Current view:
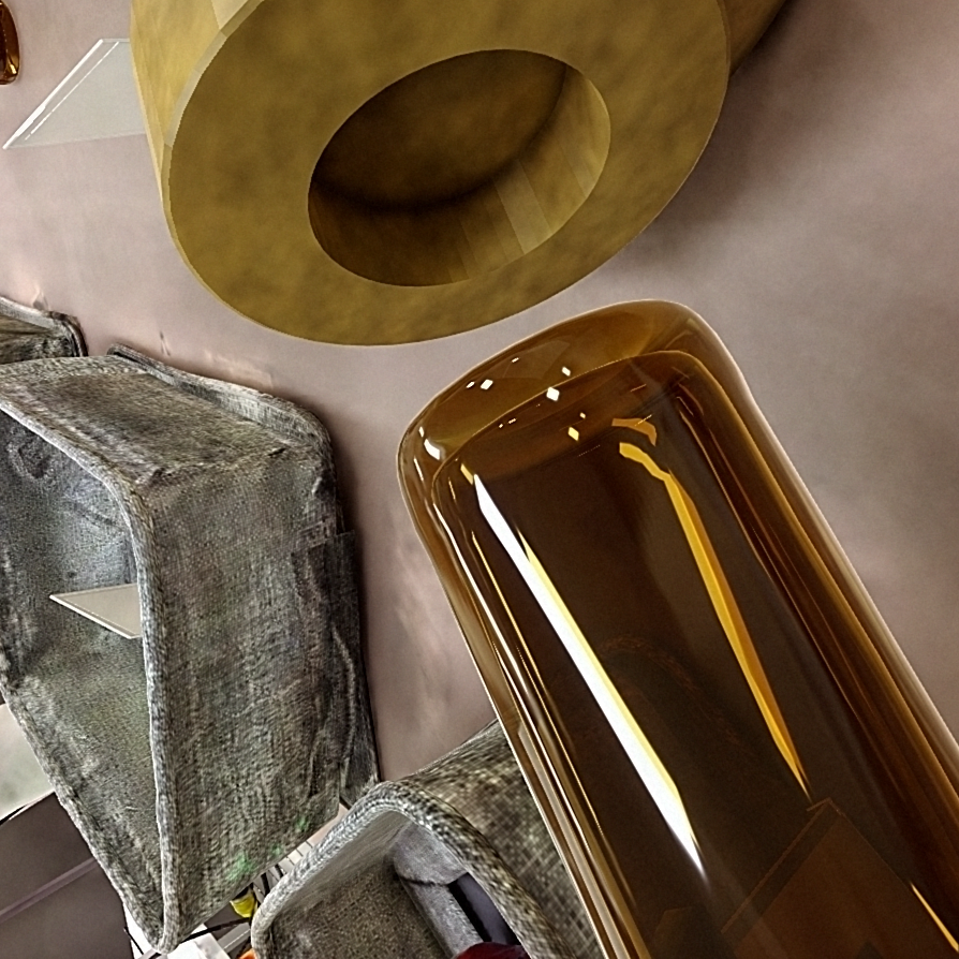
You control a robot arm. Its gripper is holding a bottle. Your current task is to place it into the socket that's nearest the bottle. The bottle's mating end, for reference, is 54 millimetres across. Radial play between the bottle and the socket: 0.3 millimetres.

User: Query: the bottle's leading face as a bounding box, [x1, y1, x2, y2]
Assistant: [395, 290, 680, 457]
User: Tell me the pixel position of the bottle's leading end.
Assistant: [539, 384]
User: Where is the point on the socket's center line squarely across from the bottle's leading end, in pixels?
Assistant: [543, 381]
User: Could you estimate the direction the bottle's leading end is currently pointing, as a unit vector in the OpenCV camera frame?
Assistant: [-0.42, -0.87, 0.25]
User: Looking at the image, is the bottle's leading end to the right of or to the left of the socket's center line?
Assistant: left
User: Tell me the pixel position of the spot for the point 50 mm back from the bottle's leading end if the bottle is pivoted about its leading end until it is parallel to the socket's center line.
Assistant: [668, 702]
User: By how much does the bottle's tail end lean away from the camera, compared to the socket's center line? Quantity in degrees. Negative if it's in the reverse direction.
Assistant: 7
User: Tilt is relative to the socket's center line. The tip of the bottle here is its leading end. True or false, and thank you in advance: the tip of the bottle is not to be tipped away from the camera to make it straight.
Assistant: False
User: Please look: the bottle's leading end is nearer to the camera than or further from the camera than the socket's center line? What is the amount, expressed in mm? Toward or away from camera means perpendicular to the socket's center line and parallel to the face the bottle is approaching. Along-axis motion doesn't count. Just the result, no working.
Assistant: further, 0.4 mm
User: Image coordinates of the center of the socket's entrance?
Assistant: [464, 188]
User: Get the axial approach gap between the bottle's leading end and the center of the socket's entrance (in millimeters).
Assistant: 39.7 mm
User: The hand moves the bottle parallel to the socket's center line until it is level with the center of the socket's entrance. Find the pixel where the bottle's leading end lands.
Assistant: [461, 191]
